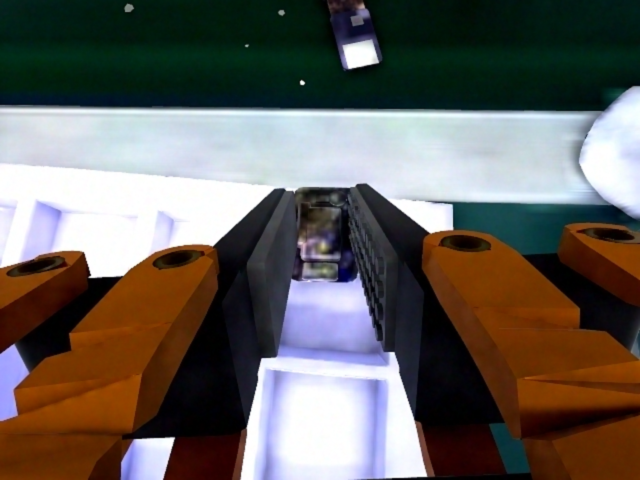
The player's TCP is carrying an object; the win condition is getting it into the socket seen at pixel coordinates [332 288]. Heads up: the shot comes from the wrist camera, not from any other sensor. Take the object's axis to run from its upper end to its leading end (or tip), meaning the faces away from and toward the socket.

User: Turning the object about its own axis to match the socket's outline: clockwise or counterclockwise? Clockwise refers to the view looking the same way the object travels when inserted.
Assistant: clockwise

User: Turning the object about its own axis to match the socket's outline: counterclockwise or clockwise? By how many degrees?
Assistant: clockwise, 3°

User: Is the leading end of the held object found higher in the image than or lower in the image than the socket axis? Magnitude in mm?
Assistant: higher, 21.6 mm

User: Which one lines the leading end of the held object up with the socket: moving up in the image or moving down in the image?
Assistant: down

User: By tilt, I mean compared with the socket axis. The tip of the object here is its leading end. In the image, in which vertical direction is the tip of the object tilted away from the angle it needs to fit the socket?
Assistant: Down

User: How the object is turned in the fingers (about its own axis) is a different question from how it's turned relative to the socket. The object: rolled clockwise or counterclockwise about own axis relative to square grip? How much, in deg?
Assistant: clockwise, 5°
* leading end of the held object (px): (324, 232)
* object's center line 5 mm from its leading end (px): (324, 228)
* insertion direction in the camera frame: [0.02, 0.18, 0.98]
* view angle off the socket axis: 2°
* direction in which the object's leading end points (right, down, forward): [0.03, 0.33, 0.94]

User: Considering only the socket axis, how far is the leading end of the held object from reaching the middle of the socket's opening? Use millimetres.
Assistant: Hard to tell when looking along the axis: about 0 to 9 mm. A look from the side would help.
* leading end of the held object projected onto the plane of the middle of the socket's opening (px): (324, 235)
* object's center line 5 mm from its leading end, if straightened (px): (324, 230)
